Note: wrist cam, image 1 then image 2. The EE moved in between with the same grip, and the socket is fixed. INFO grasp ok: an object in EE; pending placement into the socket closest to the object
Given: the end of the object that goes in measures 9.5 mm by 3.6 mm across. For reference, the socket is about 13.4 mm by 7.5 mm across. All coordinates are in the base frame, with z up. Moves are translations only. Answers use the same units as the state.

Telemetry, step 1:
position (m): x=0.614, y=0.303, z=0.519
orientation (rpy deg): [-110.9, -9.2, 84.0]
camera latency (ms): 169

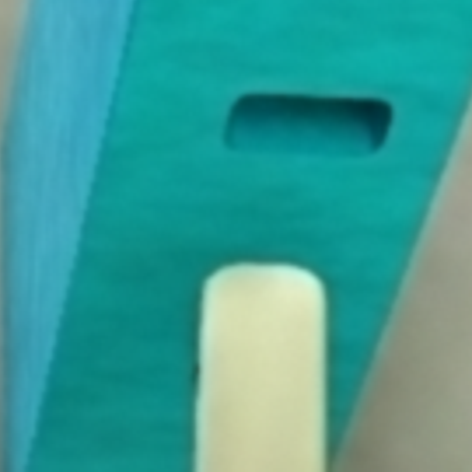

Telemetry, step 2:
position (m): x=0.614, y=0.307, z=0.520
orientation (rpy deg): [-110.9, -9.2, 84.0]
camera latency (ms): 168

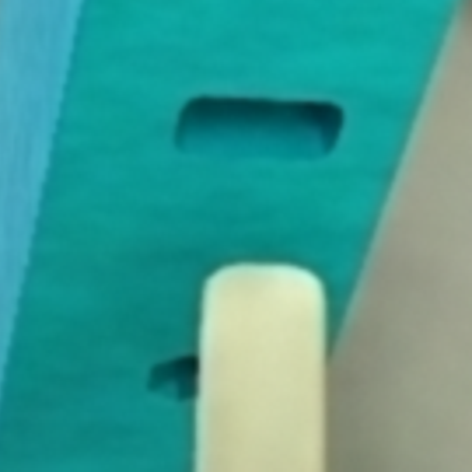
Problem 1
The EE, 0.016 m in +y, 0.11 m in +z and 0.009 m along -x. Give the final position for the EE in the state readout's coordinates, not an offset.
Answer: x=0.605, y=0.323, z=0.630
